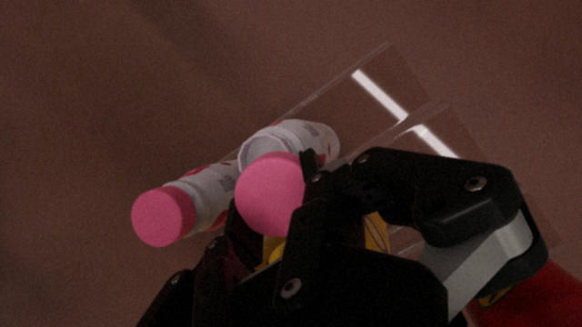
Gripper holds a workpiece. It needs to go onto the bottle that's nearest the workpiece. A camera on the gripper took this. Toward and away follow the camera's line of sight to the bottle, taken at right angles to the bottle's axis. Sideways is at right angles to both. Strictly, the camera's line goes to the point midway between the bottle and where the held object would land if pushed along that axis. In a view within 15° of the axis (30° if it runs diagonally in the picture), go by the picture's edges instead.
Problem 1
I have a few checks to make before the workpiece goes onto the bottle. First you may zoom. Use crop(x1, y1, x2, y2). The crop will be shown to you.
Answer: crop(220, 80, 390, 250)
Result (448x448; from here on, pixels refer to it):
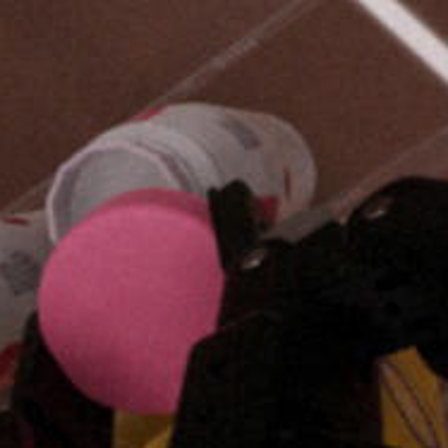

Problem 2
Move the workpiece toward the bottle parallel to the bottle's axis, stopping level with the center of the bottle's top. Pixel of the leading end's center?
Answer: (192, 265)

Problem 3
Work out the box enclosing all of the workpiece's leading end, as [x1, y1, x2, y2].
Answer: [58, 186, 259, 382]

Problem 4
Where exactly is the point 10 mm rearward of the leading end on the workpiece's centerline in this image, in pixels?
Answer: (151, 299)

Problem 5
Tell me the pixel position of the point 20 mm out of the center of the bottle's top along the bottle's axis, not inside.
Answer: (85, 221)

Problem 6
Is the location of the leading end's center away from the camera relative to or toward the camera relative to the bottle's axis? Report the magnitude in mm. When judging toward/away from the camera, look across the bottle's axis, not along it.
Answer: Toward, 12.7 mm

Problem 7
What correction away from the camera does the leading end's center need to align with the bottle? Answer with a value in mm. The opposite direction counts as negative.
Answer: 12.7

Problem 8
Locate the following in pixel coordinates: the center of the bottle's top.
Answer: (114, 213)

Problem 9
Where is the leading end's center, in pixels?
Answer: (157, 286)

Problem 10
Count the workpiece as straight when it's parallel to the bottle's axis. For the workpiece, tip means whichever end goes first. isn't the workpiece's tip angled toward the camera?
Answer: no

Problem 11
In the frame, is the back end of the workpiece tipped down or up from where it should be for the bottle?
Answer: down

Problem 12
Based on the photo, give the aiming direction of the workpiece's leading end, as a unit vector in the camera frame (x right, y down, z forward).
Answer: [0.10, -0.18, 0.98]

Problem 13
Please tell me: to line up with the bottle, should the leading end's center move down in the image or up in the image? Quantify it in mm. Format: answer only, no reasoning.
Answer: Up, 17.8 mm

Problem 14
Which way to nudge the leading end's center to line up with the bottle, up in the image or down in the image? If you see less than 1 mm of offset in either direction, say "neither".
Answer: Up

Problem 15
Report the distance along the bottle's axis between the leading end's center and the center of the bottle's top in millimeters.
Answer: 30.6 mm

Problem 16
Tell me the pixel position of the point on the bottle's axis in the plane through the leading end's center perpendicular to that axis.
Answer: (67, 226)
